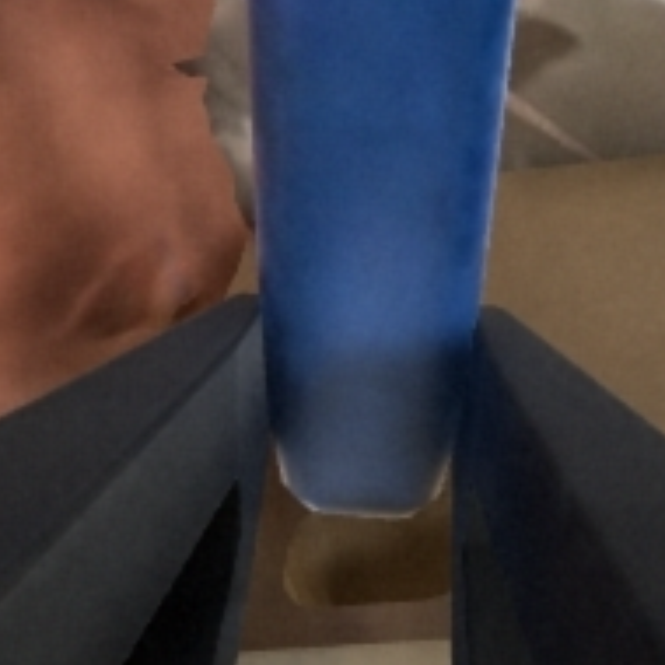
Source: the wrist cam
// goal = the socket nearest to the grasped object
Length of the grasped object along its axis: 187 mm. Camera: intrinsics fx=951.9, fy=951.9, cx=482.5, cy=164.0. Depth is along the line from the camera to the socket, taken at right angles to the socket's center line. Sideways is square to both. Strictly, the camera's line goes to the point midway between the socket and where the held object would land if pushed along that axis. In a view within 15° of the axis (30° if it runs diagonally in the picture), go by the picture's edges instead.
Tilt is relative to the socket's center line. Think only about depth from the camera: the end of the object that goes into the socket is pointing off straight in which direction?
Away from the camera

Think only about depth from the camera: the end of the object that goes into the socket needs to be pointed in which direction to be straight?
Toward the camera

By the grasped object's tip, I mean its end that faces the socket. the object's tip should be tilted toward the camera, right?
yes

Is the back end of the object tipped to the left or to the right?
right

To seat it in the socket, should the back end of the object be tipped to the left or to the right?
left
